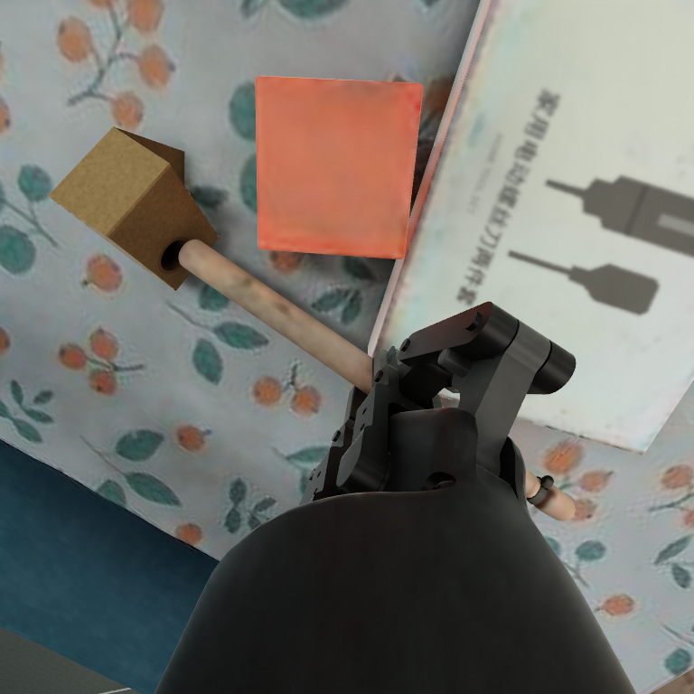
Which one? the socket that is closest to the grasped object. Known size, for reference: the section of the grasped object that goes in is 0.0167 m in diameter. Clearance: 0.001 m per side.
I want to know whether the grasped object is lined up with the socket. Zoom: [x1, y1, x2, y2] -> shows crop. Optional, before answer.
[130, 190, 280, 340]
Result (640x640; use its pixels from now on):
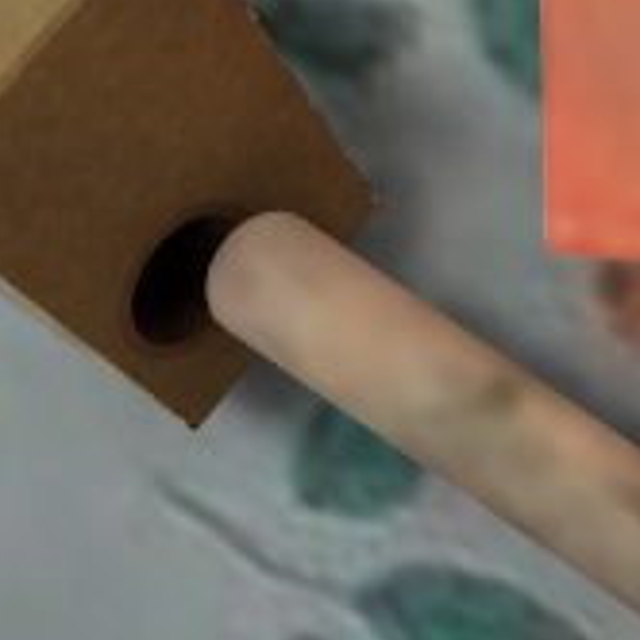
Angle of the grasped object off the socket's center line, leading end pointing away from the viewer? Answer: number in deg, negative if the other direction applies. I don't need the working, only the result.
-1
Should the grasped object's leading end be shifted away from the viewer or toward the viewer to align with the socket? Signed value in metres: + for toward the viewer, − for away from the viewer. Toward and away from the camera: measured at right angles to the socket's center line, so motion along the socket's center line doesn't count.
-0.0007
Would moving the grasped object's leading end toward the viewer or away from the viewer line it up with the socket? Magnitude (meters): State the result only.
0.0007 m away
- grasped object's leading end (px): (237, 255)
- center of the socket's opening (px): (191, 280)
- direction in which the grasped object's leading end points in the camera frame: [-0.82, -0.56, 0.07]
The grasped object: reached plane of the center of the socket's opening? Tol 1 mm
no
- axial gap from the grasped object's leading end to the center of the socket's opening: 0.0034 m
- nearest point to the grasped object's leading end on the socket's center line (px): (212, 295)
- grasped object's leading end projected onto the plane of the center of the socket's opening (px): (215, 240)
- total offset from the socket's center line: 0.0059 m
